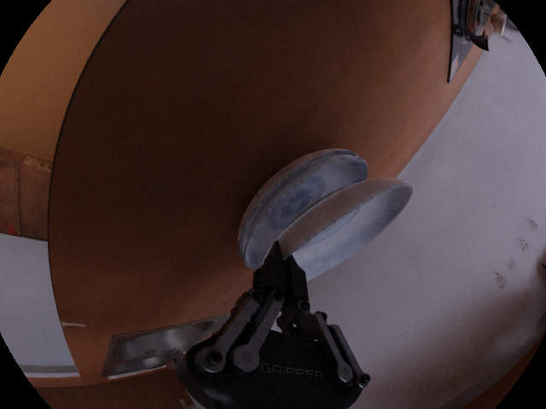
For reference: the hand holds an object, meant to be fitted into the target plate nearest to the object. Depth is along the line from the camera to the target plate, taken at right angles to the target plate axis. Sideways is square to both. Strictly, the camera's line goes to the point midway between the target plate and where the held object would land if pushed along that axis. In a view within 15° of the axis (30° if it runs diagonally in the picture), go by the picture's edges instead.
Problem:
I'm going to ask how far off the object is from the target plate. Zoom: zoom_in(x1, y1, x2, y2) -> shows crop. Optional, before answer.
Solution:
zoom_in(180, 90, 430, 340)
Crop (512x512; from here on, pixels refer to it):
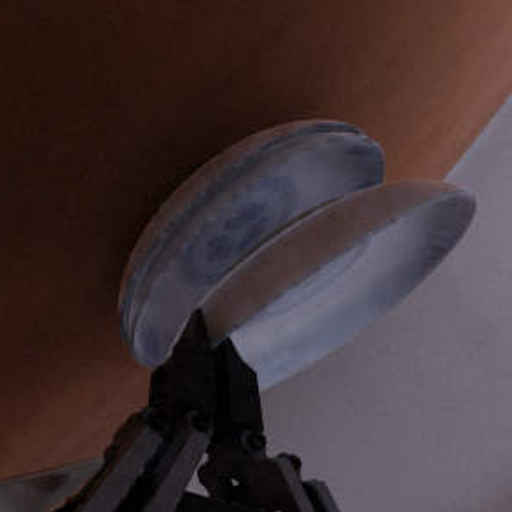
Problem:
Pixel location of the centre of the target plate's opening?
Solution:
[273, 271]
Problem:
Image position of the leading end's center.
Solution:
[296, 268]
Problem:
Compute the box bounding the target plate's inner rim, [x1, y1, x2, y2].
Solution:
[135, 140, 383, 368]
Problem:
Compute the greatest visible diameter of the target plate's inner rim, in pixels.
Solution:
315 px
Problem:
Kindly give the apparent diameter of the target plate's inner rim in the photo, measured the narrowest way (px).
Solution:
117 px
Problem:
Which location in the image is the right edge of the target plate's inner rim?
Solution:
[383, 167]
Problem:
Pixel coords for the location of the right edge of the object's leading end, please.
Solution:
[381, 206]
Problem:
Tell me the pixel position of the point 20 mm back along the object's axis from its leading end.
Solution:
[315, 296]
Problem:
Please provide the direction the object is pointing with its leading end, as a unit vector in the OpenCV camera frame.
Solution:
[-0.43, -0.75, 0.51]
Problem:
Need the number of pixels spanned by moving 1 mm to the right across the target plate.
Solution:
1.6
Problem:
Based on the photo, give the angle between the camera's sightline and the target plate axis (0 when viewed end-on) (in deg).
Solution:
70°
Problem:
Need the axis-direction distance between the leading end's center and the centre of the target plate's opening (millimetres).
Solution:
14.7 mm
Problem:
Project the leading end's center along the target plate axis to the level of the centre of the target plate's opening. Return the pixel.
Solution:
[280, 250]
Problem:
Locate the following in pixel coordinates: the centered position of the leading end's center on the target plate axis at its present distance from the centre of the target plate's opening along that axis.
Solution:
[288, 288]
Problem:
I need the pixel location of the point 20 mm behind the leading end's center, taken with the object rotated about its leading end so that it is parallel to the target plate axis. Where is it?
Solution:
[318, 293]
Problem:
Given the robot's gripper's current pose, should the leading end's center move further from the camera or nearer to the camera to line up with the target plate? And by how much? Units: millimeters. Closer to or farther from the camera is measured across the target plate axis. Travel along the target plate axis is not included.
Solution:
Hard to tell from this view: probably between 9.0 mm further and 23.0 mm further. I'd look again from closer, or from another side.
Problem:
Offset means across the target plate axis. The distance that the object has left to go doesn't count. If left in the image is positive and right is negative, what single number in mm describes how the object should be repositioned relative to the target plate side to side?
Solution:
+11.4 mm
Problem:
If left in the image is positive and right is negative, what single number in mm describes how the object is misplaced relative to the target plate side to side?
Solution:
-11.4 mm
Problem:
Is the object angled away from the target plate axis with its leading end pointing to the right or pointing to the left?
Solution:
right
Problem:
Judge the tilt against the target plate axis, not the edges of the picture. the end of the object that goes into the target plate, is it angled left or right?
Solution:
right
